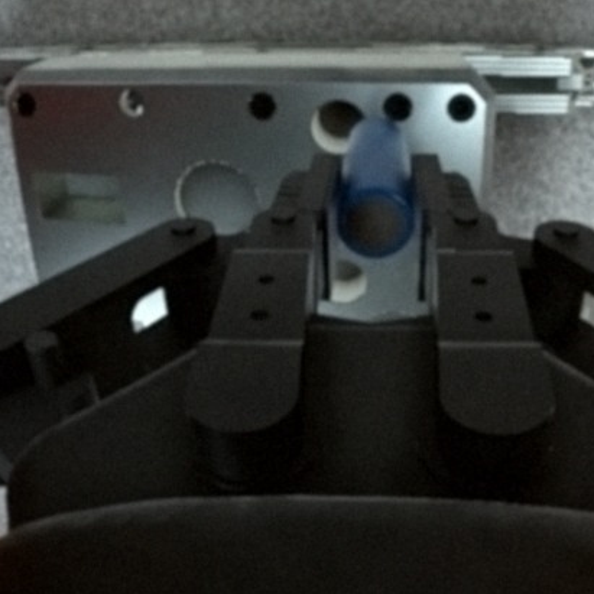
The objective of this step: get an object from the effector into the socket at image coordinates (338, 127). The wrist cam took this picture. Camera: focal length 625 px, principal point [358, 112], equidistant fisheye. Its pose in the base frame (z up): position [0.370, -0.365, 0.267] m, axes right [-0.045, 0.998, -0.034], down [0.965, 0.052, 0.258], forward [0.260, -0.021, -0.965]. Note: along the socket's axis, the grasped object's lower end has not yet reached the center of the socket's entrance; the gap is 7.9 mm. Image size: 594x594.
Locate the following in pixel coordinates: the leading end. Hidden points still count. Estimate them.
[377, 143]
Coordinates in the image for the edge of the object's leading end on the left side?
[349, 139]
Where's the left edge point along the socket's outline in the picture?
[311, 124]
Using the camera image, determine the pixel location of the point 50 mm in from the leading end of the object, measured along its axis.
[375, 202]
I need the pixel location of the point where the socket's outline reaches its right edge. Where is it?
[366, 130]
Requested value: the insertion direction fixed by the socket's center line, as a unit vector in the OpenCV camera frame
[0.03, -0.26, 0.97]
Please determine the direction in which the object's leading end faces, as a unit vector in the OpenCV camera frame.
[0.04, -0.24, 0.97]
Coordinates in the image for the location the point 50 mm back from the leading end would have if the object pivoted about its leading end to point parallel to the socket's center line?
[376, 204]
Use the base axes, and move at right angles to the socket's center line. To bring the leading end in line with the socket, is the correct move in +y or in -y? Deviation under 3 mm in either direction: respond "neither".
-y
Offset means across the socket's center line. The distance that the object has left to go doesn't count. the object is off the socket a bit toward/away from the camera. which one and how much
away, 1.4 mm
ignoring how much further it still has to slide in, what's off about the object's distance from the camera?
it's too far
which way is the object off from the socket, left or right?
right
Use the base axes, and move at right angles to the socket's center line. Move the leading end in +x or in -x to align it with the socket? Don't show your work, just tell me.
-x
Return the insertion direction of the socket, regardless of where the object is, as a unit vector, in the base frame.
[0.00, 0.00, -1.00]
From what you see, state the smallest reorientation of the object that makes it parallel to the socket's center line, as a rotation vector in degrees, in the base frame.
[0, 1, 0]
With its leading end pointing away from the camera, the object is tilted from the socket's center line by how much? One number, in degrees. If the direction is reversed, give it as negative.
1
